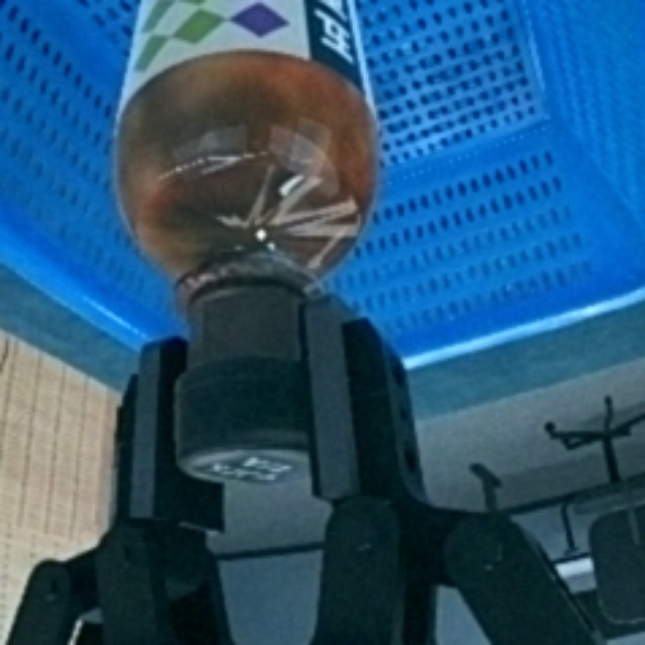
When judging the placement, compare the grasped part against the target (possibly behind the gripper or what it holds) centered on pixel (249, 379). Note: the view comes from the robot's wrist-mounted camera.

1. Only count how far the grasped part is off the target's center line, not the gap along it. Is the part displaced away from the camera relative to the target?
No

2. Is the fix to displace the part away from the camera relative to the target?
Yes
